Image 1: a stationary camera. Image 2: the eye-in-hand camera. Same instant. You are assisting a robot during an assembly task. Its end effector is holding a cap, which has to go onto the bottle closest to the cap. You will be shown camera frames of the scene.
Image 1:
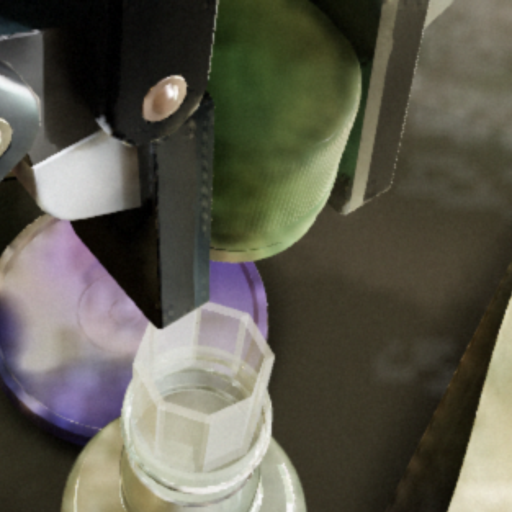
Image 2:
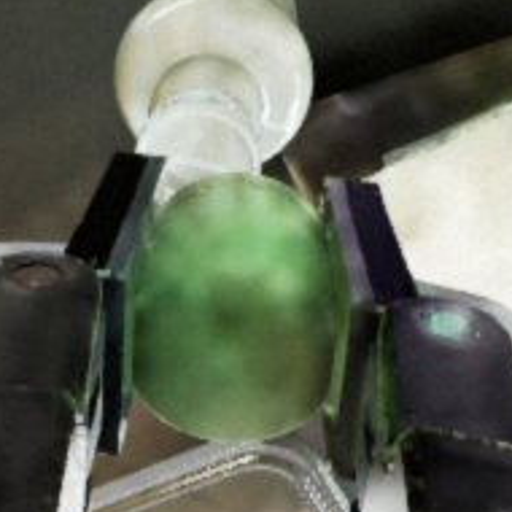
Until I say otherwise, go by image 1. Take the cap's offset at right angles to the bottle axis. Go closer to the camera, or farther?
Closer.
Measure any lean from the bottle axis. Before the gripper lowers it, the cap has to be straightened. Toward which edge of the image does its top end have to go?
Left
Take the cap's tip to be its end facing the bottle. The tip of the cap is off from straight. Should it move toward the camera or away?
toward
